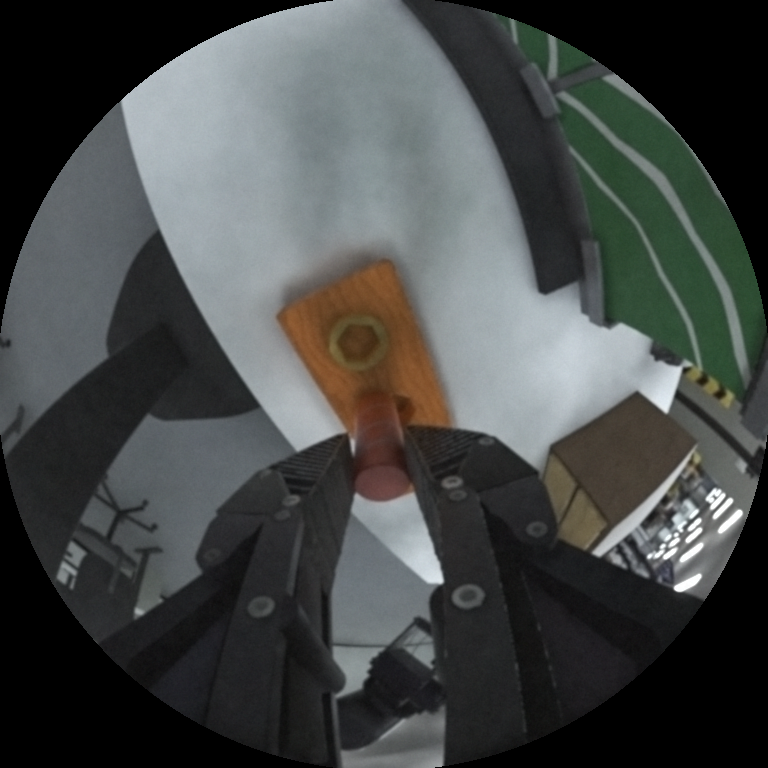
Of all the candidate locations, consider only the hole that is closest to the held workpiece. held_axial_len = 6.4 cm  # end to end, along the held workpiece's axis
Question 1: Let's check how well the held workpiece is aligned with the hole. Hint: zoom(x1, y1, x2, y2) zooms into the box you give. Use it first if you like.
zoom(280, 330, 450, 500)
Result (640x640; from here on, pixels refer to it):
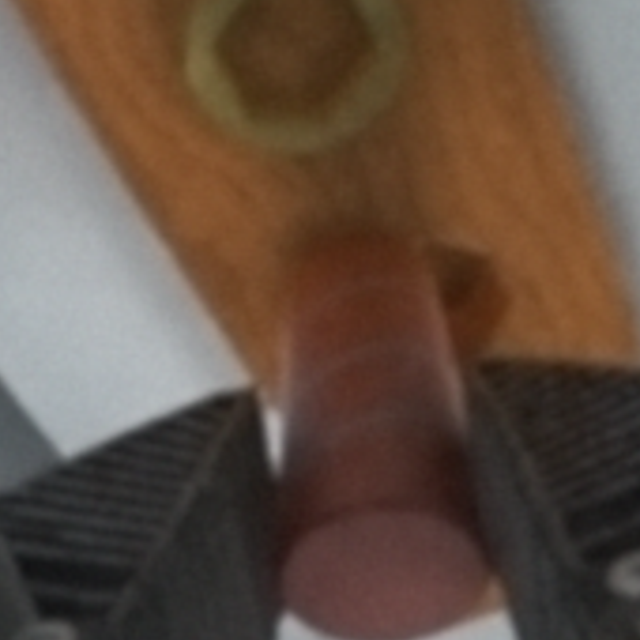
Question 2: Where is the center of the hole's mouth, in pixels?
(429, 310)
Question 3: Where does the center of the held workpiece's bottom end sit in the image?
(360, 292)
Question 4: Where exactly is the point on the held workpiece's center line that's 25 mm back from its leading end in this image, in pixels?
(367, 381)
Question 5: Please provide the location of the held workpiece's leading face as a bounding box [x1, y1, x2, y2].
[286, 226, 434, 354]
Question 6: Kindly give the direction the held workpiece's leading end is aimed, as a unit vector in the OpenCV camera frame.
[-0.07, -0.42, 0.90]
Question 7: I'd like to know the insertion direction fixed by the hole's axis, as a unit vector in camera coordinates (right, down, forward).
[-0.17, -0.49, 0.85]
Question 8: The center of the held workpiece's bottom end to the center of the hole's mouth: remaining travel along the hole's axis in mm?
2 mm
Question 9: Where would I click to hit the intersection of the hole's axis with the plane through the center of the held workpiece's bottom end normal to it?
(432, 317)
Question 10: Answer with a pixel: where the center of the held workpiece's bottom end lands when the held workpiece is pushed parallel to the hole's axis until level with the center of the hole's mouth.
(358, 285)
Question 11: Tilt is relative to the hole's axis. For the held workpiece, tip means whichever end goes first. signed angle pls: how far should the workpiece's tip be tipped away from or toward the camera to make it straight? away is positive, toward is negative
-6°
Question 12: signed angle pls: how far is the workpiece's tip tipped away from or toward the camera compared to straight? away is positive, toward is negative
+6°
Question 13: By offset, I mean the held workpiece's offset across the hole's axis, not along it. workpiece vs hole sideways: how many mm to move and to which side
10 mm, right
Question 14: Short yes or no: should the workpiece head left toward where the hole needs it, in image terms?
No
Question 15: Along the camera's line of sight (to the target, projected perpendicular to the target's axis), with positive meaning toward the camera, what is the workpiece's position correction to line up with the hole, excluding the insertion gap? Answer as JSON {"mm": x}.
{"mm": -9}
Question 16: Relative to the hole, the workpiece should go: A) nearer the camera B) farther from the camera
B
